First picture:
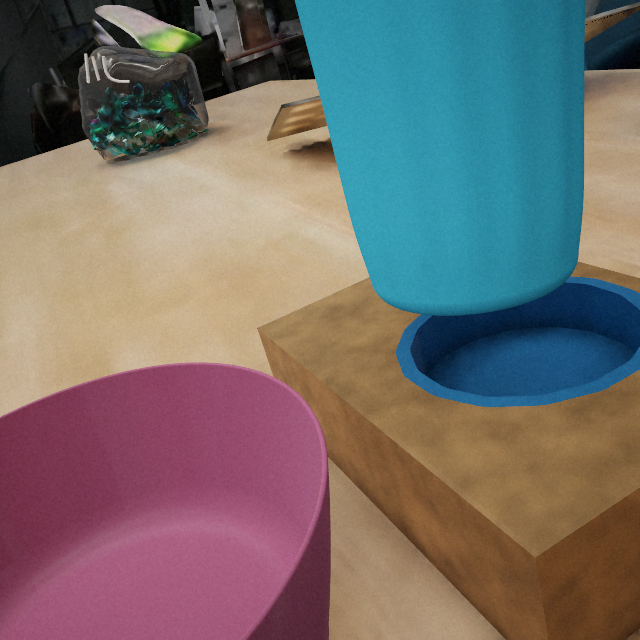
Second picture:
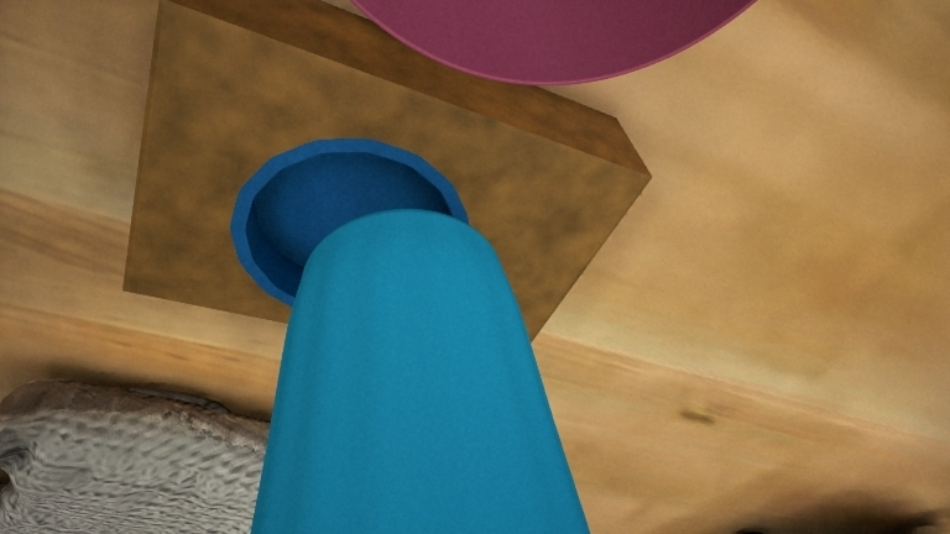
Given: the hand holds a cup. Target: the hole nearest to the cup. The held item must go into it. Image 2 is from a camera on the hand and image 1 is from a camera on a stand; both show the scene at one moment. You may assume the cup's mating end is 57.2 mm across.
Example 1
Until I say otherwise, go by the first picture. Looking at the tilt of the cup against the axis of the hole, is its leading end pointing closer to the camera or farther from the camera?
Closer

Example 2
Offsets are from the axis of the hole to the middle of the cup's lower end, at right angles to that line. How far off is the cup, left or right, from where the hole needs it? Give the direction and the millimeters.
10 mm left

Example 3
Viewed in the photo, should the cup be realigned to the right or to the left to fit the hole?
Right

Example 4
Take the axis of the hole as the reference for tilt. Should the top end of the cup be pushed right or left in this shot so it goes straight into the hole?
Left.

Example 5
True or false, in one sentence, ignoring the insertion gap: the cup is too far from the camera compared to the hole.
True, it is too far from the camera.
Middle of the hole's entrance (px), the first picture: (521, 331)
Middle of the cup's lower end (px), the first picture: (473, 282)
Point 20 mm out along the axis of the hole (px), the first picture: (511, 263)
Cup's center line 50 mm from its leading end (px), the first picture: (449, 92)
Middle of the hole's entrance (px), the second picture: (354, 240)
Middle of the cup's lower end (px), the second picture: (403, 272)
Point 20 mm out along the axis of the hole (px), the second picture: (352, 288)
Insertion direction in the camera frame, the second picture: [-0.12, -0.66, 0.74]
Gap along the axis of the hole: 12 mm
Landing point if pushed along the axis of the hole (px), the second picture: (401, 244)
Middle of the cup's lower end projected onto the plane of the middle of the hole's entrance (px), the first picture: (479, 321)

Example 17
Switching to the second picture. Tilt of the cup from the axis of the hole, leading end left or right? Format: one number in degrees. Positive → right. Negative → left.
-1
